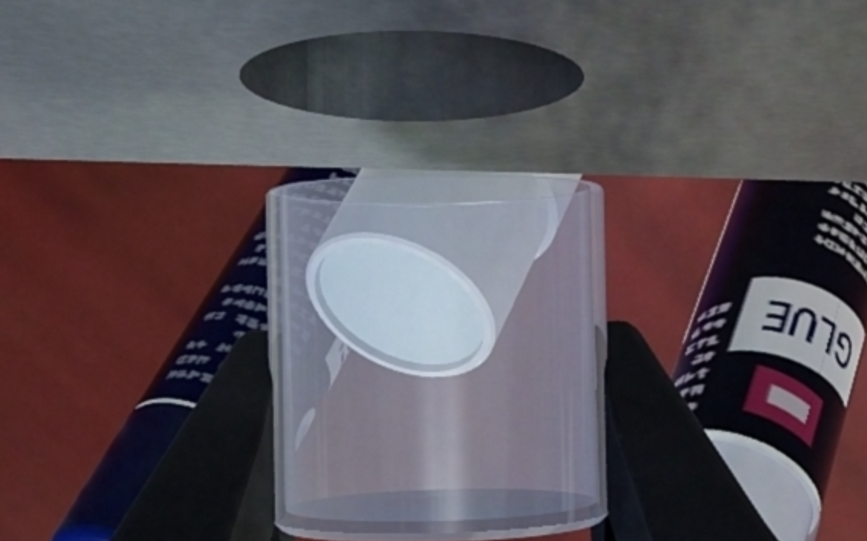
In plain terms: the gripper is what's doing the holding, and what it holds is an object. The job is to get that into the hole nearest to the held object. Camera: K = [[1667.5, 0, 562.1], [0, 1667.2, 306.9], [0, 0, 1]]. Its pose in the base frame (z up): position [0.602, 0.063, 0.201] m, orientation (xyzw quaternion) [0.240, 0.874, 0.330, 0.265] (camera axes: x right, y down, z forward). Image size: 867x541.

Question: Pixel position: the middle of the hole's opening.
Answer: [413, 80]

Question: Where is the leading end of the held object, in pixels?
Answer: [435, 190]

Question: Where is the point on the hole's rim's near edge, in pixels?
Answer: [411, 30]

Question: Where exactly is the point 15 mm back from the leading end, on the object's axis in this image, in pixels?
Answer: [440, 391]

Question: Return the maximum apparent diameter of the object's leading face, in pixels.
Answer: 337 px

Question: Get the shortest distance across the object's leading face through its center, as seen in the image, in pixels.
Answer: 29 px

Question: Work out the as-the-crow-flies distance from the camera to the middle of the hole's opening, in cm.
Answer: 12.7 cm

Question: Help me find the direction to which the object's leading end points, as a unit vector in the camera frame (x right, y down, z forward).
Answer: [-0.02, -1.00, 0.01]

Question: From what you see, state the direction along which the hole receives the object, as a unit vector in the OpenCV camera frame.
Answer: [-0.02, -0.99, 0.13]

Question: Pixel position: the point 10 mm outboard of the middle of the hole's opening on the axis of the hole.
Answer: [414, 211]

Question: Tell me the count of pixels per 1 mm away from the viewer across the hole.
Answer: 3.5

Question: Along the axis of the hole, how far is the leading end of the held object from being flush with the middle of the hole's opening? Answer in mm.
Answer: 8.4 mm

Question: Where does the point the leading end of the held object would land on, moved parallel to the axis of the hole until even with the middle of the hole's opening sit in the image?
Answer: [435, 80]

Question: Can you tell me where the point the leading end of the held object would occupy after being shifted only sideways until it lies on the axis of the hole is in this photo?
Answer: [413, 190]

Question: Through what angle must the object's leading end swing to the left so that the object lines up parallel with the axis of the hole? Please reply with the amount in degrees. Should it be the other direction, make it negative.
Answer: -1

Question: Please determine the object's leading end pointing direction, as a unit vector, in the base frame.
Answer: [-0.22, -0.67, -0.71]

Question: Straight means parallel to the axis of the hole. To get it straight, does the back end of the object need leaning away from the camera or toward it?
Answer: Toward the camera

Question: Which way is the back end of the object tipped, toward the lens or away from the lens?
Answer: Away from the lens

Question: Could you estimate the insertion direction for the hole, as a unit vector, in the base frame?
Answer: [-0.15, -0.61, -0.77]

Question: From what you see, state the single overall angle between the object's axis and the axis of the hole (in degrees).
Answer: 7 degrees
